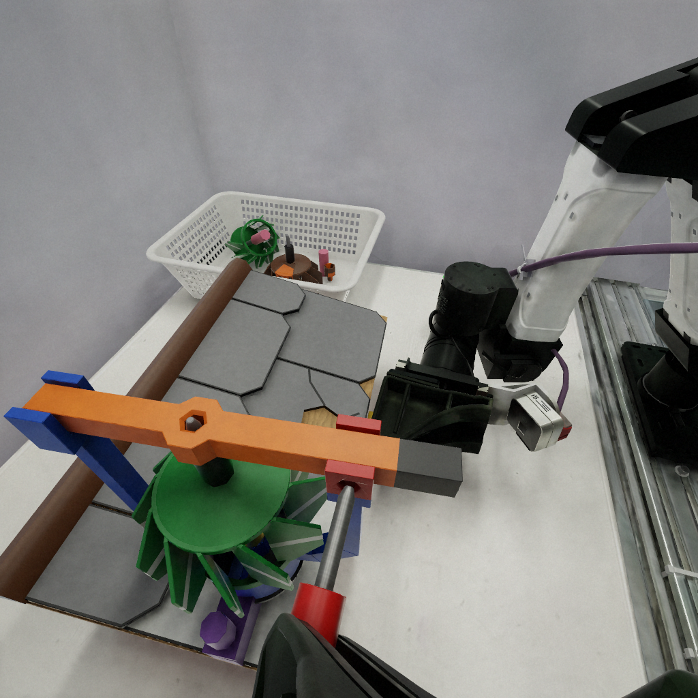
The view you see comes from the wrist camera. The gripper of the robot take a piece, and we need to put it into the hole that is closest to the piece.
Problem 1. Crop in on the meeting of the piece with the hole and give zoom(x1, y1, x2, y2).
zoom(270, 420, 430, 580)
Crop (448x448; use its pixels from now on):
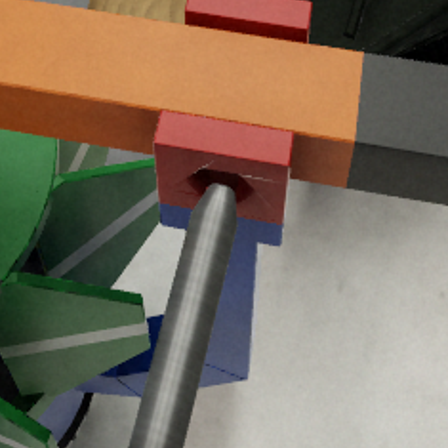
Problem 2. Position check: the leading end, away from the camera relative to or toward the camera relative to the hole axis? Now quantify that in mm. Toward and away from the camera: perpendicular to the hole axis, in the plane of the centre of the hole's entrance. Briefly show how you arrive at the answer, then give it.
Leading end at (222, 187), hole at (219, 185)
Gap along the axis ≈ 3.7 mm
Pushed straight in, it lands at (227, 160)
Its miss has a component of 25.8 px toward the camera
Scale that way ≈ 3.33 px/mm
Offset = 25.8 / 3.33 = 7.7 mm
=> toward, 7.7 mm
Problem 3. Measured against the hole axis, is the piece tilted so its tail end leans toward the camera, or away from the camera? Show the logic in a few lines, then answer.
If it were straight, the piece would be seen about 66° from end-on
It's seen about 75° from end-on
Its tail end leans 75 - 66 = 9° away from the camera, so its leading end points toward the camera
=> away
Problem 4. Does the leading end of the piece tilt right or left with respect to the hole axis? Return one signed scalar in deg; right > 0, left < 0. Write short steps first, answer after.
Leading end at (222, 187)
20 mm back along its center line: (179, 357)
If it were straight, that would be at (191, 354)
The difference has a component of 11.8 px left
At about 8.66 px/mm, that's 11.8 / 8.66 = 1.4 mm
Its tail end leans asin(1.4 / 20) = 4° that way, so its leading end points right
=> 4
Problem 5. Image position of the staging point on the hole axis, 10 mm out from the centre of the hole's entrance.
(206, 259)
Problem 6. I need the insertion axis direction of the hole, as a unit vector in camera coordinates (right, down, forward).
[0.18, -0.70, 0.69]
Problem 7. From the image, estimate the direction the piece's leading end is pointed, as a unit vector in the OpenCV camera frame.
[0.25, -0.78, 0.56]
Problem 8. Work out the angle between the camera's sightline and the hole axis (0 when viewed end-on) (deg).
66°
